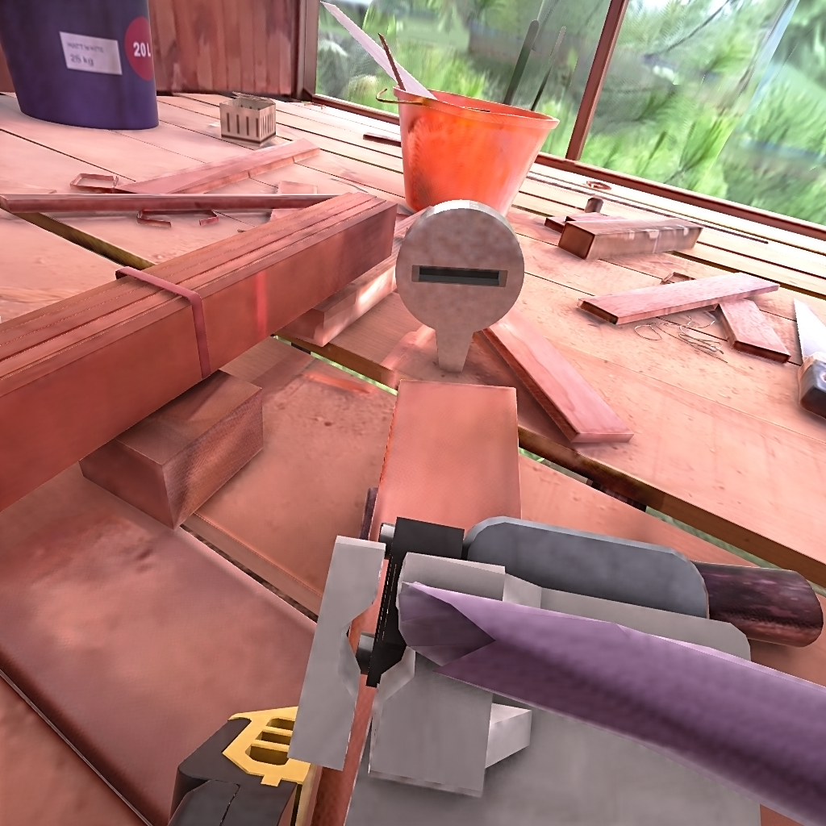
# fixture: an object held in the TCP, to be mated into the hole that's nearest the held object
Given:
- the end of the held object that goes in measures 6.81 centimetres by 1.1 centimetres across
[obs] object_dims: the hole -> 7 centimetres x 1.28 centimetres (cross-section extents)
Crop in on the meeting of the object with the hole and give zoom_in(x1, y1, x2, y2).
zoom_in(240, 240, 570, 570)
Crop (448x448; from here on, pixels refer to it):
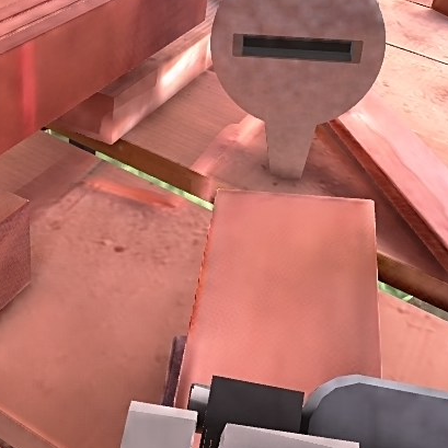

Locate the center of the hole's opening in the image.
(296, 48)

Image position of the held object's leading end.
(294, 202)

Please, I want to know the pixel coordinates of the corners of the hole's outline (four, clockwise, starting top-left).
(241, 35), (354, 41), (351, 61), (241, 55)

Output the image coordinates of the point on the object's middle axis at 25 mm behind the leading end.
(292, 240)

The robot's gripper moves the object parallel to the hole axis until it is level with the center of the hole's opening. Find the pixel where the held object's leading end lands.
(296, 63)

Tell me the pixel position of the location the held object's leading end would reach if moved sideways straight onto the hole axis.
(294, 183)

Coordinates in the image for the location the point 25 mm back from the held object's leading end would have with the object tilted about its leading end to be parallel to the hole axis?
(293, 236)

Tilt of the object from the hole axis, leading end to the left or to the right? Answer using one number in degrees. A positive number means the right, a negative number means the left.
1

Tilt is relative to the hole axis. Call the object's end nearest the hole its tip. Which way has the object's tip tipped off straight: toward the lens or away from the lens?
Toward the lens, by 5°.

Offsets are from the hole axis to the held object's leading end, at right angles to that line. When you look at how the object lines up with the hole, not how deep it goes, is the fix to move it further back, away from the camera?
No

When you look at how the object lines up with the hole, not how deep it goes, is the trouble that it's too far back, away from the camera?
Yes

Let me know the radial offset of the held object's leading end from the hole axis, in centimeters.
1.0 cm
